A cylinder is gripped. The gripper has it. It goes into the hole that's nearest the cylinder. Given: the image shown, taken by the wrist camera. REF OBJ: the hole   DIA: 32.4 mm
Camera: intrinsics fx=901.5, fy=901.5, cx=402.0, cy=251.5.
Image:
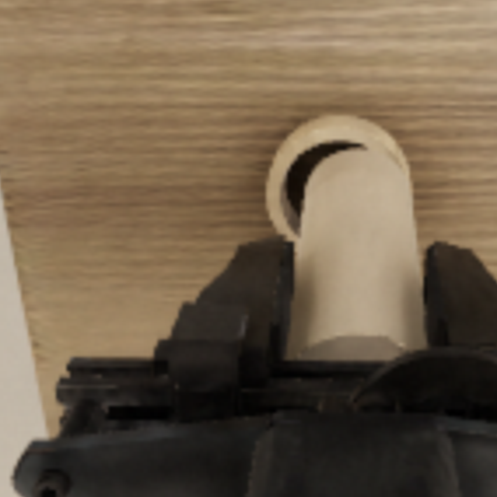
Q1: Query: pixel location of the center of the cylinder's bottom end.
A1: (358, 197)

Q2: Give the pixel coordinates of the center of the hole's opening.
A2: (339, 198)

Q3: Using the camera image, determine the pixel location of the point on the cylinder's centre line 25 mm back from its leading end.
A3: (357, 239)

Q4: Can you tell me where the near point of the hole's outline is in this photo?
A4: (342, 140)

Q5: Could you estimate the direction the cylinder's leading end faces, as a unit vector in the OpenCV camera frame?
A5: [-0.04, -0.47, 0.88]

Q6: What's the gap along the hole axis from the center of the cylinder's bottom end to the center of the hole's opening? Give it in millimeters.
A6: Can't tell exactly at this size: probably 0 to 9 mm. A closer look would settle it.

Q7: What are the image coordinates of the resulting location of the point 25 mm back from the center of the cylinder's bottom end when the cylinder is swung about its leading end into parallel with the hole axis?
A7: (357, 228)

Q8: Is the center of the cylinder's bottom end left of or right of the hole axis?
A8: Right

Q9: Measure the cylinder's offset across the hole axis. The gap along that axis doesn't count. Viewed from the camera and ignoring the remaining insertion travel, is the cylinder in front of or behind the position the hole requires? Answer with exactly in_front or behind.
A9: in_front

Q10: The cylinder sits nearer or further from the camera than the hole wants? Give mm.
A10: Nearer, 2 mm.

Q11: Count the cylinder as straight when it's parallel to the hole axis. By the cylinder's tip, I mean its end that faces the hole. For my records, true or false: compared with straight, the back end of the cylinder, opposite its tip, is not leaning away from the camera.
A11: False
